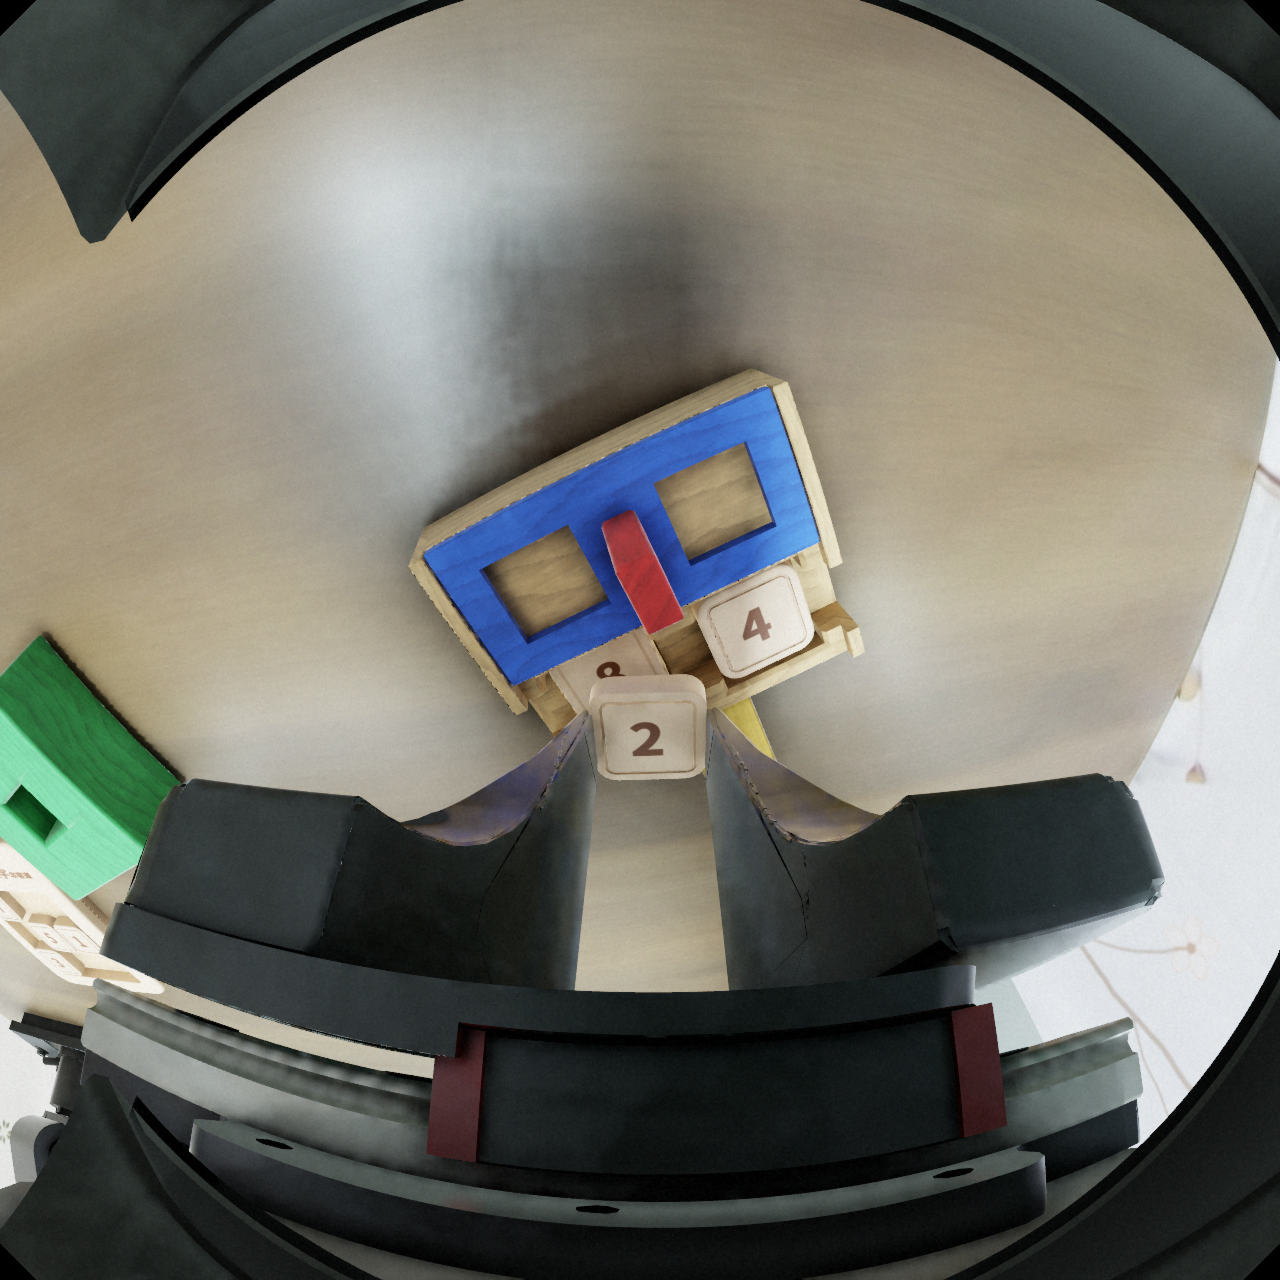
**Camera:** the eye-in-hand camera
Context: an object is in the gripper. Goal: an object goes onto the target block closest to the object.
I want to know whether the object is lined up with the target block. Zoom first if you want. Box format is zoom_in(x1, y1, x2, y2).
zoom_in(460, 570, 730, 840)
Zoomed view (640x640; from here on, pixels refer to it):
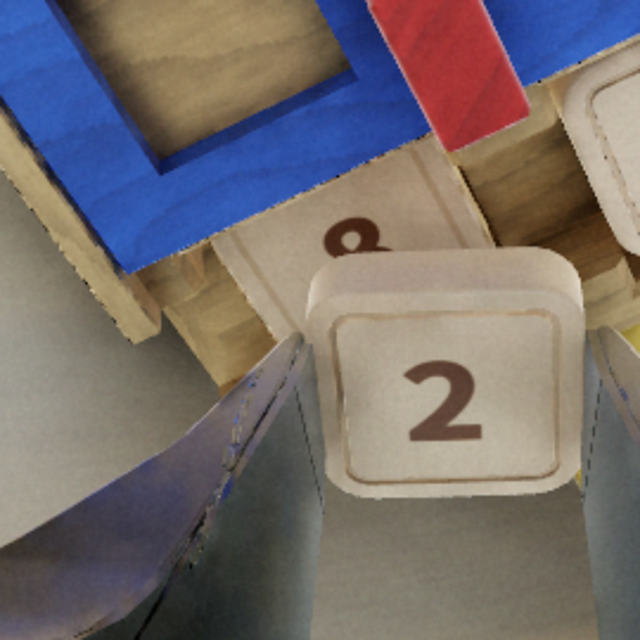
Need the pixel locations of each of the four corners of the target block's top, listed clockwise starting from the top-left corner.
(188, 217), (420, 106), (516, 287), (303, 384)
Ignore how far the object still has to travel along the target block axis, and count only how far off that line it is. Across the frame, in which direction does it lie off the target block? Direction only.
right
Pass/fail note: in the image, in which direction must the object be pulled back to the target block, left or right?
Left
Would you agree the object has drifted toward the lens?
No
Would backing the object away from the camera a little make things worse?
Yes
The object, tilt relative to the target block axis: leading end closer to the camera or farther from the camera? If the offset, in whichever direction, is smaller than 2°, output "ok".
Farther
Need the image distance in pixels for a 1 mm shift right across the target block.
8.8
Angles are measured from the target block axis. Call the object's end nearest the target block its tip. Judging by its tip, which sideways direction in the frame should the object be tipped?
Left
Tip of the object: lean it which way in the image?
Left
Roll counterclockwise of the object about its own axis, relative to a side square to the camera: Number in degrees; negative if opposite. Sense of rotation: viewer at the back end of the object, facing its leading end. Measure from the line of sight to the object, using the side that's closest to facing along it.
3
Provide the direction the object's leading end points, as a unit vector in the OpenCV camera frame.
[0.02, -0.51, 0.86]
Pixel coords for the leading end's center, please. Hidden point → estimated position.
(448, 356)
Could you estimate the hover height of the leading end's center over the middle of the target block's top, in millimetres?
16 mm
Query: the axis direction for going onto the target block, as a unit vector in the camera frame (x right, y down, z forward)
[-0.17, -0.53, 0.83]
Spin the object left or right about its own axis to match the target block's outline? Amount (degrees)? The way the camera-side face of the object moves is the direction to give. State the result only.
Left, 21°
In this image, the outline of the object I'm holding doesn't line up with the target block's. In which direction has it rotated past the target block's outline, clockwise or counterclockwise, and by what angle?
Clockwise, 21°.
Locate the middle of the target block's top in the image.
(358, 254)
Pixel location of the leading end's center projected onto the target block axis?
(378, 342)
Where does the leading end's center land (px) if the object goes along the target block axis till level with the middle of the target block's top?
(423, 268)
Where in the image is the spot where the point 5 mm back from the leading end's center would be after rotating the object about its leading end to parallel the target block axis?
(457, 386)
